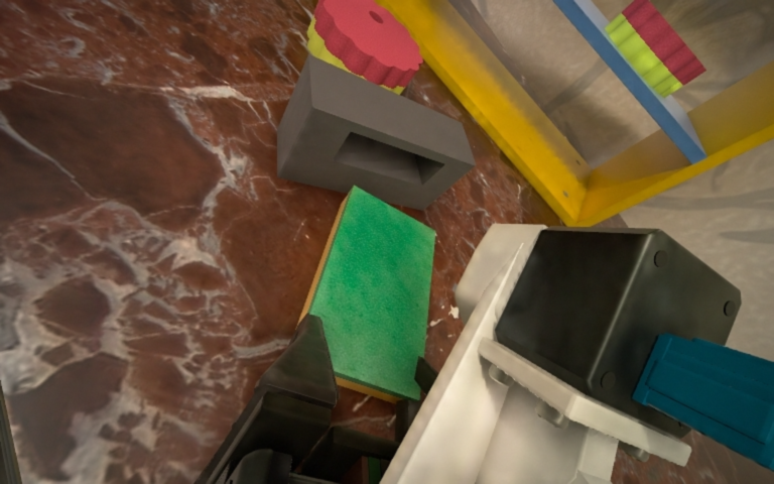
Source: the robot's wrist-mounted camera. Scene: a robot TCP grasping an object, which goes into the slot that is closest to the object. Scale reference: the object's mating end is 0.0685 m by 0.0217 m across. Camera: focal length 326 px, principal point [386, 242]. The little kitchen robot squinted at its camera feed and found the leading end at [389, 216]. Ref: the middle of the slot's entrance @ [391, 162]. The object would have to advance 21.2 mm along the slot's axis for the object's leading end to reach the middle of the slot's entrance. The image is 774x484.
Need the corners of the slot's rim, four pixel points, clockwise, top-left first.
[350, 131], [445, 164], [422, 185], [331, 160]

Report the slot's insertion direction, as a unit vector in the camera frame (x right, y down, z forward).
[-0.15, -0.89, 0.44]

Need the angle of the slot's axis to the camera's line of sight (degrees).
51

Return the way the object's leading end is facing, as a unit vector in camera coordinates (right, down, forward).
[0.16, -0.77, 0.62]

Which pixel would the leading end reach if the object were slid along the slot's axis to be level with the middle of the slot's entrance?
[384, 192]

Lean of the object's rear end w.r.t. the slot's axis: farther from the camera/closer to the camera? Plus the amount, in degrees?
15° closer

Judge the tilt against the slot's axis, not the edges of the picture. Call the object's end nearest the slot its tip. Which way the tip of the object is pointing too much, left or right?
It points too much to the right.

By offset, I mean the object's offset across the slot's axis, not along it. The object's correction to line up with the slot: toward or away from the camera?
Toward
